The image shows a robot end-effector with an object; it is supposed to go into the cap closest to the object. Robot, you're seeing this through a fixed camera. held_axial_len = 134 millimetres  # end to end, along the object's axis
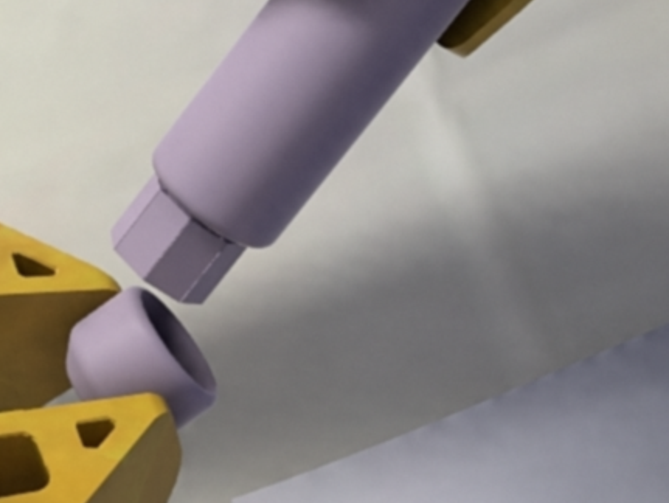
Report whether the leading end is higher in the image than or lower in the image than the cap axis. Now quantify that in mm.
higher, 10.6 mm
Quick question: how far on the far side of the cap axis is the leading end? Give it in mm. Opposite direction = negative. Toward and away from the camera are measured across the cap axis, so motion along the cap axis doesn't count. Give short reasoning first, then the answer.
Leading end at x=156, y=267, cap at x=178, y=341
Gap along the axis ≈ 5.1 mm
Pushed straight in, it lands at x=127, y=287
Its miss has a component of 10.1 px towards the camera
Scale that way ≈ 1.47 px/mm
Offset = 10.1 / 1.47 = 6.9 mm
Answer: -6.9
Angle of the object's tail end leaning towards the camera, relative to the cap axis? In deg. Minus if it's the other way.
7
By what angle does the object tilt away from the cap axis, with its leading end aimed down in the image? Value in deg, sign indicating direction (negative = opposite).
15
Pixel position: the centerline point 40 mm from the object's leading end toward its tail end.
x=326, y=50
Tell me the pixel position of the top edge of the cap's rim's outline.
x=141, y=290
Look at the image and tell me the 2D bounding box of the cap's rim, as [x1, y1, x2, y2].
[140, 290, 215, 393]
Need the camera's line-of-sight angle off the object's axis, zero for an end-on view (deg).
72 degrees
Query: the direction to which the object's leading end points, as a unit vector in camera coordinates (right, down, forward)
[-0.58, 0.73, 0.36]
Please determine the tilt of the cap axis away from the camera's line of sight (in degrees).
78 degrees
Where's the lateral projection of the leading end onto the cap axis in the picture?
x=206, y=321
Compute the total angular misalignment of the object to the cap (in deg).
17 degrees
